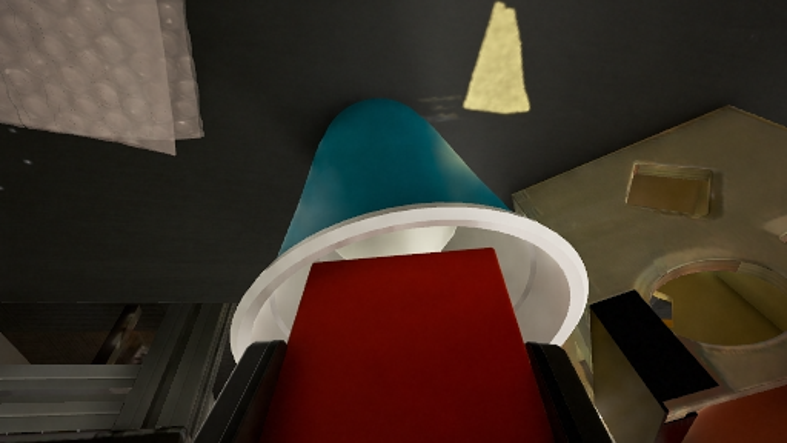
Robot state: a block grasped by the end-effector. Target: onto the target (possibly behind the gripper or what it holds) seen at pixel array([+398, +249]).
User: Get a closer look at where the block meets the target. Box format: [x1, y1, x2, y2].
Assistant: [160, 53, 550, 443]
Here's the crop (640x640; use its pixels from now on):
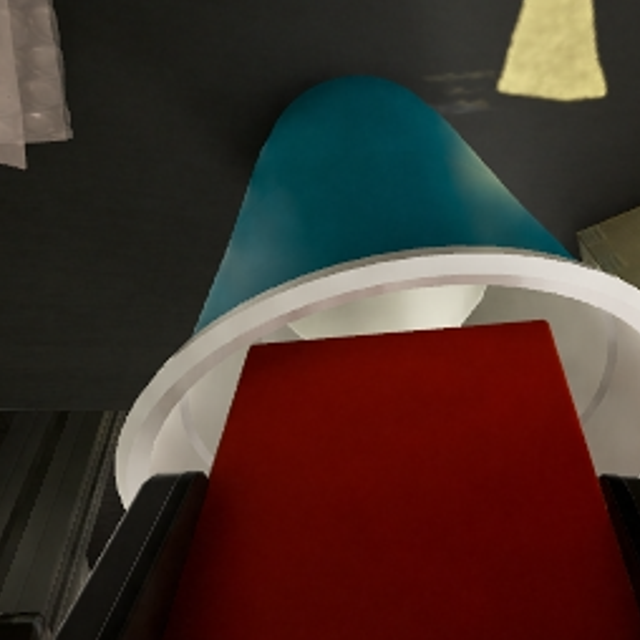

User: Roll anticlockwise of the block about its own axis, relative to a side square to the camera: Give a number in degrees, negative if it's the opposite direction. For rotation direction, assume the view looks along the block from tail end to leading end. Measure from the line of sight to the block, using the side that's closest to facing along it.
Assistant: 6

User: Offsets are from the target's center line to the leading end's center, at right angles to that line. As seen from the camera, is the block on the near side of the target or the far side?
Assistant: near

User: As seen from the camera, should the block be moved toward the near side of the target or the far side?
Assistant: far

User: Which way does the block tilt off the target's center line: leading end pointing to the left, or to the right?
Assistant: right

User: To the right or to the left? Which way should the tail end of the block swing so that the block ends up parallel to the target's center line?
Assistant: right

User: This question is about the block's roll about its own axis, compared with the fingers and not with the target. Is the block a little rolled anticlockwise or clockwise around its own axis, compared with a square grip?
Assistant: anticlockwise
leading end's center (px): (410, 422)
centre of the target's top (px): (391, 323)
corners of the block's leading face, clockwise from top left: (248, 341), (548, 315), (538, 486), (313, 497)
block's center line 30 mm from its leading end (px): (413, 621)
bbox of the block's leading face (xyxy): [248, 315, 548, 497]
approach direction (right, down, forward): [-0.13, -0.63, 0.77]
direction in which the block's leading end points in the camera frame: [0.03, -0.62, 0.79]
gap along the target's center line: 37 mm
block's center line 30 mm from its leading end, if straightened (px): (451, 620)
